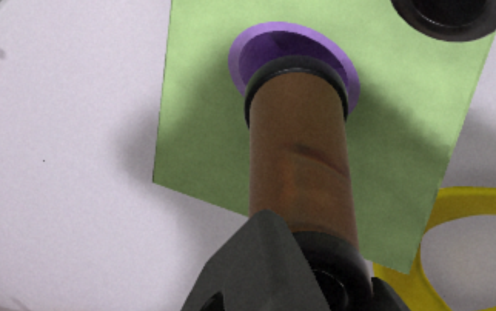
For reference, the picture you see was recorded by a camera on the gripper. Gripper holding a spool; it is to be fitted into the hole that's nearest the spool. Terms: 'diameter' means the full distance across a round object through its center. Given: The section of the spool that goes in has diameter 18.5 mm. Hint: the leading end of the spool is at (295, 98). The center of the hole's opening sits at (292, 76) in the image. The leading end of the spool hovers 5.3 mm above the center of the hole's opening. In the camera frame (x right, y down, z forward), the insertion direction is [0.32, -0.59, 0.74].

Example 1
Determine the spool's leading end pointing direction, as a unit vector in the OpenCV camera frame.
[-0.01, -0.42, 0.91]

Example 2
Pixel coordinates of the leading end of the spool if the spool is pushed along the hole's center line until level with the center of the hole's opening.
(304, 79)

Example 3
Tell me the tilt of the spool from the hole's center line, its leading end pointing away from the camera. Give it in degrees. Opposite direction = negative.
19

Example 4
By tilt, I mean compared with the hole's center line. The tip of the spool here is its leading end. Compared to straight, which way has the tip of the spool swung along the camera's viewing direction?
Away from the camera

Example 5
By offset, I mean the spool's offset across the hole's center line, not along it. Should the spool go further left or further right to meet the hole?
left

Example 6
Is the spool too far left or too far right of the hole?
right
